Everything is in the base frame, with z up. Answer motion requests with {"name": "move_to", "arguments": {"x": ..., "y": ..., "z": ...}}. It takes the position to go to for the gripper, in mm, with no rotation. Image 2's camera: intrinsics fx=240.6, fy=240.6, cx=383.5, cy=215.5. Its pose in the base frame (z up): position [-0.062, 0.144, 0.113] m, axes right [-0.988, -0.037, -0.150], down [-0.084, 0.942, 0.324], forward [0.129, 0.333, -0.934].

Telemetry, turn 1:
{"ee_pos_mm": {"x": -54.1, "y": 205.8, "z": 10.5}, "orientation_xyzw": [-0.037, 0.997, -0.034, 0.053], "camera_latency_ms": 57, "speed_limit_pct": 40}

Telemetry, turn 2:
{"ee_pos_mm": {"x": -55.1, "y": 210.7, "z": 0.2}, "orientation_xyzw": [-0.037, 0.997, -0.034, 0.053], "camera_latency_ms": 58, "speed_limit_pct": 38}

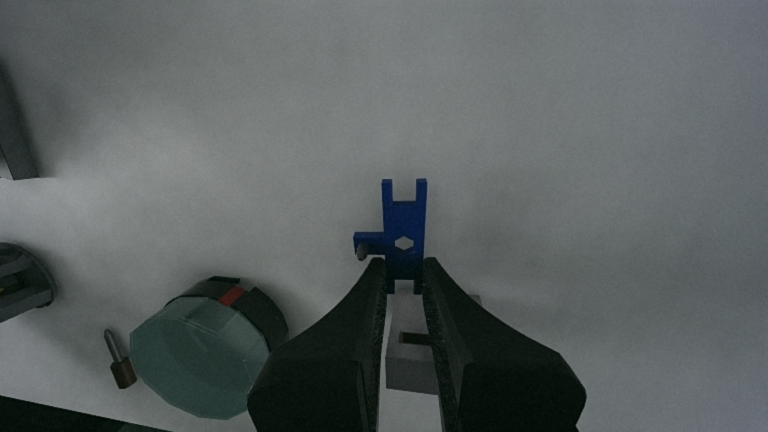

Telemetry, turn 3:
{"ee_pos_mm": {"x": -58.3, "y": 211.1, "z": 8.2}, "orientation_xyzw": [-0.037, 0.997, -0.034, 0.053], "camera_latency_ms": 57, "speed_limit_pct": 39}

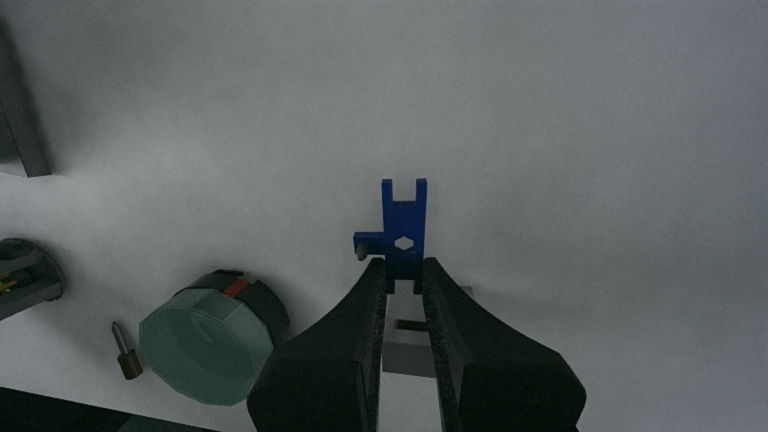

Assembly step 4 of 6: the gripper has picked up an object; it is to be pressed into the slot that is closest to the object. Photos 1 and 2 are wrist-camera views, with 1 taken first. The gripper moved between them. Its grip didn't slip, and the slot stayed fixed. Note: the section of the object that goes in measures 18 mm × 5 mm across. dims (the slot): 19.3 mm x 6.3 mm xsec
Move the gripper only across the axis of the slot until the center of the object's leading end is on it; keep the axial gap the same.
{"name": "move_to", "arguments": {"x": -64.8, "y": 210.7, "z": 11.2}}

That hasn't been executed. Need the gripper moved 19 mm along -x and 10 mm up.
{"name": "move_to", "arguments": {"x": -77.3, "y": 211.1, "z": 18.2}}
